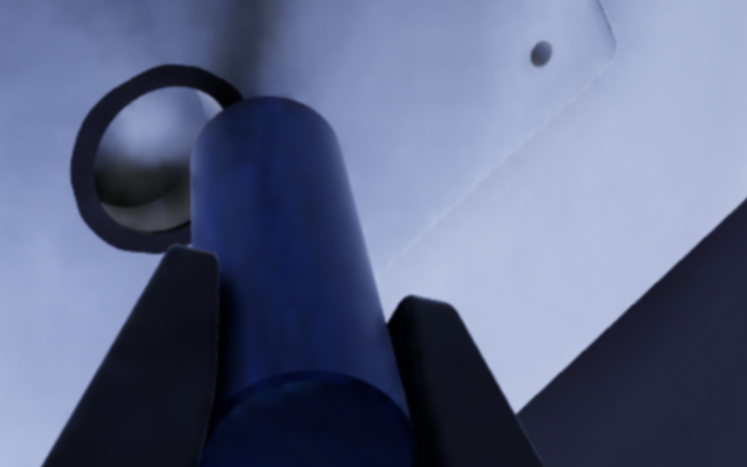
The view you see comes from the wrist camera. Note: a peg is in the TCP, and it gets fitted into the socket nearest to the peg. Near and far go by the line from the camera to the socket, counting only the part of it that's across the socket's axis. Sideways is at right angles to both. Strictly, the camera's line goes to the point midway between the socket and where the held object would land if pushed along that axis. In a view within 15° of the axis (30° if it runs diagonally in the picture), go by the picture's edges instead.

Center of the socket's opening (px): (167, 162)
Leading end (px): (266, 165)
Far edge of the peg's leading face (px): (316, 214)
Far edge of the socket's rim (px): (218, 201)
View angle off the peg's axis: 26 degrees
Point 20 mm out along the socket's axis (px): (253, 234)
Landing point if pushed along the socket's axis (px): (226, 135)
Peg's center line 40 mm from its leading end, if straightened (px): (504, 339)

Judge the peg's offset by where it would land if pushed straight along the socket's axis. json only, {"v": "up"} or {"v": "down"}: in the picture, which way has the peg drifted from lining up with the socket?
{"v": "up"}

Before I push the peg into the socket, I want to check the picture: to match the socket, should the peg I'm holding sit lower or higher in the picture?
lower

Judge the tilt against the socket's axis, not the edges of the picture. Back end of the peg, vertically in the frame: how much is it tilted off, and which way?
19°, down

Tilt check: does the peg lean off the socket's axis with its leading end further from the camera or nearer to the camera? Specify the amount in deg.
Further, 17 degrees

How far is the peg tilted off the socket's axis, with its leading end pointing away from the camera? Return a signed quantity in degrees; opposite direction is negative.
17

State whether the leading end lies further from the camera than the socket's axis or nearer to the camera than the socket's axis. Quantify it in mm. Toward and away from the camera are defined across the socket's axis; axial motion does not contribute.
Further, 3.9 mm

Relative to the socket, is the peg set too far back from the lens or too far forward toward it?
Too far back from the lens, 3.9 mm.
